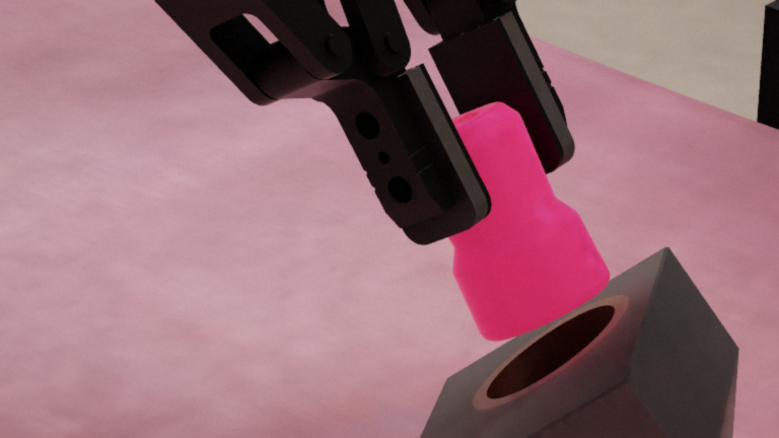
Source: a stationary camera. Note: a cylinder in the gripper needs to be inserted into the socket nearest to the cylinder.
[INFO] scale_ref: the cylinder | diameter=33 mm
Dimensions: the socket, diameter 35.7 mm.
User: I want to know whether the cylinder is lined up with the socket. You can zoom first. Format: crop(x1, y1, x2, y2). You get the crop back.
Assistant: crop(330, 8, 760, 438)
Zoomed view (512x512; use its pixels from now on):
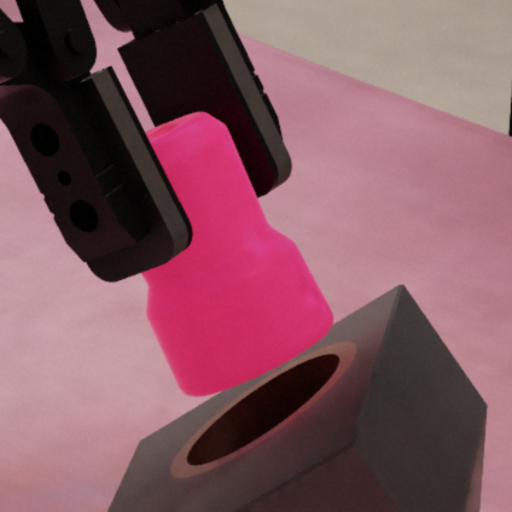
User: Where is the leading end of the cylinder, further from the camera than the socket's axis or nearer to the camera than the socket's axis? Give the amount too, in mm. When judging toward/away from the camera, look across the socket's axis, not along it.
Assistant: 1.0 mm nearer
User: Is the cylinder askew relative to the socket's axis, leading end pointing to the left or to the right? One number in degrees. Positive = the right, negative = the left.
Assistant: -9
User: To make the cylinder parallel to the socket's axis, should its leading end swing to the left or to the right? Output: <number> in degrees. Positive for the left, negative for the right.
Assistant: -9
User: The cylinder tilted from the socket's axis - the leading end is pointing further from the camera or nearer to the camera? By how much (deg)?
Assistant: 3 degrees nearer
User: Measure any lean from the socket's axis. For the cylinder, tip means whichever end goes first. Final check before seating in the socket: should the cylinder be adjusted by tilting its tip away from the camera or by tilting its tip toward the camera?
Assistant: It should be adjusted by tilting its tip 3° away from the camera.
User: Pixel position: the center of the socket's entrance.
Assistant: [262, 409]
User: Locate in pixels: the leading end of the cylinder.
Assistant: [261, 361]
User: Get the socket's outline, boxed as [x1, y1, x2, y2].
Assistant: [186, 354, 339, 465]
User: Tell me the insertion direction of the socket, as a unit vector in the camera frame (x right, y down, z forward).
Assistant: [0.57, 0.80, 0.16]
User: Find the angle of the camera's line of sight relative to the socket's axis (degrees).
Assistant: 77
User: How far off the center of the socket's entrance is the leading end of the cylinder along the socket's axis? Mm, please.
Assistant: 8.2 mm
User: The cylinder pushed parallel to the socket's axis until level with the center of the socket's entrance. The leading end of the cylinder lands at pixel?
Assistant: [285, 395]
